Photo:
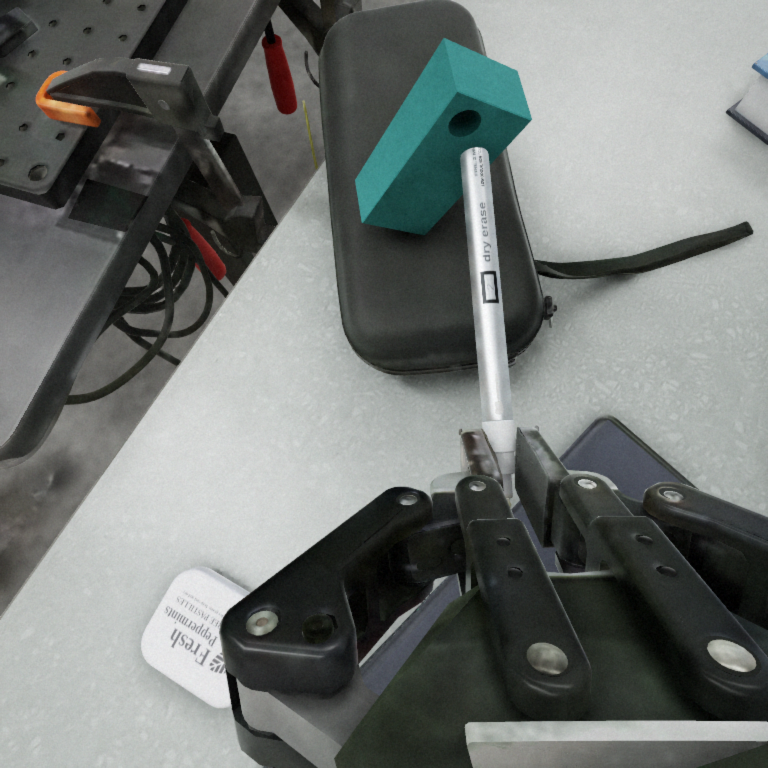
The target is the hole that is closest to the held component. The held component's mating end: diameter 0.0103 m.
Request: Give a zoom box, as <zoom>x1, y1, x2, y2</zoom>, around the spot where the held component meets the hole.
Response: <zoom>340, 60, 530, 250</zoom>
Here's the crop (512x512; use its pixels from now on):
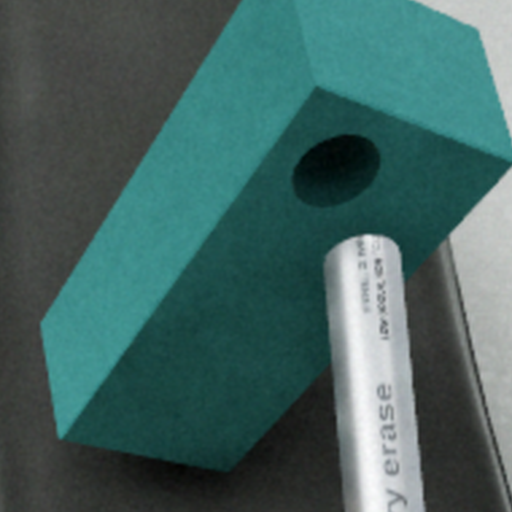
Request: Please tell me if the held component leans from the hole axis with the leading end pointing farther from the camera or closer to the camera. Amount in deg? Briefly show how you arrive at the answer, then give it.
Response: If it were straight, the held component would be seen about 51° from end-on
It's seen about 59° from end-on
Its tail end leans 59 - 51 = 8° farther from the camera, so its leading end points closer to the camera
So: closer, 8 degrees
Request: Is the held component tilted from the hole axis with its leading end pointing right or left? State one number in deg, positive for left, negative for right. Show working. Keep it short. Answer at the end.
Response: Leading end at [361, 254]
30 mm back along its center line: [380, 462]
If it were straight, that would be at [407, 440]
The difference has a component of 32.7 px left
At about 7.88 px/mm, that's 32.7 / 7.88 = 4.1 mm
Its tail end leans asin(4.1 / 30) = 8° that way, so its leading end points right
So: -8
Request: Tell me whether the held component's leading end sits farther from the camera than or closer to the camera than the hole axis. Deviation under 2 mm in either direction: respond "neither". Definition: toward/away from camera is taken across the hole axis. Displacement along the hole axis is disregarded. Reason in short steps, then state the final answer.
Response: Leading end at [361, 254], hole at [336, 172]
Gap along the axis ≈ 12.1 mm
Pushed straight in, it lands at [343, 184]
Its miss has a component of 14.4 px farther from the camera
Scale that way ≈ 5.31 px/mm
Offset = 14.4 / 5.31 = 2.7 mm
So: farther
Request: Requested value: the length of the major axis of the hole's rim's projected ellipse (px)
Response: 94 px
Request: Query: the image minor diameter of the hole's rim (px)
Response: 65 px
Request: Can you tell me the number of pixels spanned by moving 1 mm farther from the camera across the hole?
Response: 5.4
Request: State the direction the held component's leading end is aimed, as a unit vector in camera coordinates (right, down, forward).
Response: [-0.06, -0.99, 0.12]
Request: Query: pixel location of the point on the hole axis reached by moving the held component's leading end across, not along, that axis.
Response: [353, 242]
